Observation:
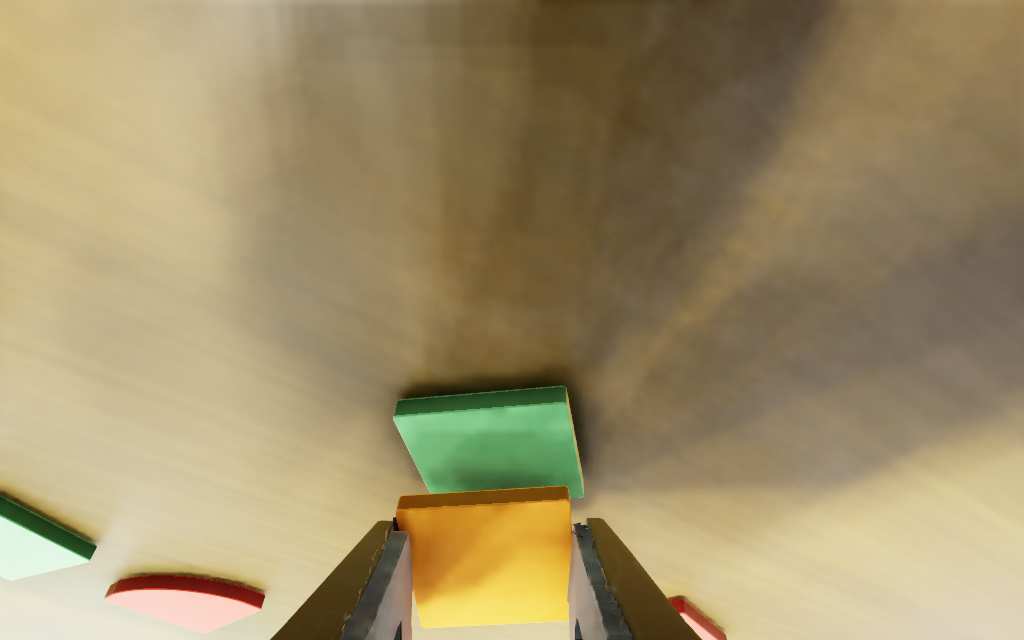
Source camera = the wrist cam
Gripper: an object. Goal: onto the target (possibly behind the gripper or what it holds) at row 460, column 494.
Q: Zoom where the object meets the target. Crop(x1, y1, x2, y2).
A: crop(300, 330, 610, 640)
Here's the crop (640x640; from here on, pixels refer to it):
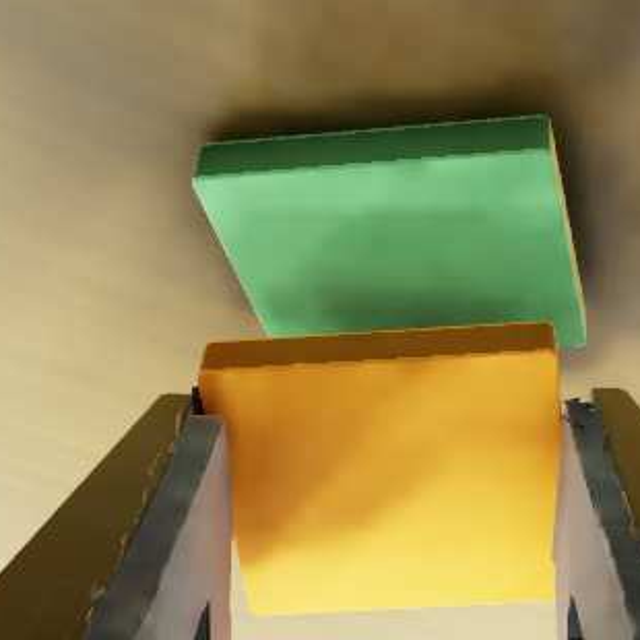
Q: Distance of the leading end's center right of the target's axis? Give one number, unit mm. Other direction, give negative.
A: 0
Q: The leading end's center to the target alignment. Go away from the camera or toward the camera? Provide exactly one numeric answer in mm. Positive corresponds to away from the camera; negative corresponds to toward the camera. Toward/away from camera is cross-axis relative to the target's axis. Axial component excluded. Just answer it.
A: -11
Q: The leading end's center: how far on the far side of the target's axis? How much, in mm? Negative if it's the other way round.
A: 11
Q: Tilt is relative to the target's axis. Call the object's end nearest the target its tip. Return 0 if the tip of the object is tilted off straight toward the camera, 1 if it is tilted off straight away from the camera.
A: 1
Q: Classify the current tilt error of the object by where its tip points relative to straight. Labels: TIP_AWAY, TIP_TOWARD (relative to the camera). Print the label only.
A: TIP_AWAY
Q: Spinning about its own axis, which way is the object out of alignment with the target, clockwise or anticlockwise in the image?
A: It's out clockwise.
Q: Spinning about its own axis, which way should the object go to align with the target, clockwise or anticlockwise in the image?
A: It should go anticlockwise.
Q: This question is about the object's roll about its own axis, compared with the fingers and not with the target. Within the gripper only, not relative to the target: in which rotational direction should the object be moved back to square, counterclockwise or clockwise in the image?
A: Clockwise
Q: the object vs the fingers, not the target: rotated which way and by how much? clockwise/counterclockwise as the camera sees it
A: counterclockwise, 6.4°
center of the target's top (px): (401, 269)
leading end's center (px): (395, 458)
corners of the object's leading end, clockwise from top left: (203, 340), (554, 318), (570, 564), (256, 580)
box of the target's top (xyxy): [186, 150, 588, 366]
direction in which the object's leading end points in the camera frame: [0.01, -0.45, 0.89]
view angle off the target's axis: 56.9°
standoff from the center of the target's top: 9 mm
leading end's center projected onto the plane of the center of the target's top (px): (402, 348)
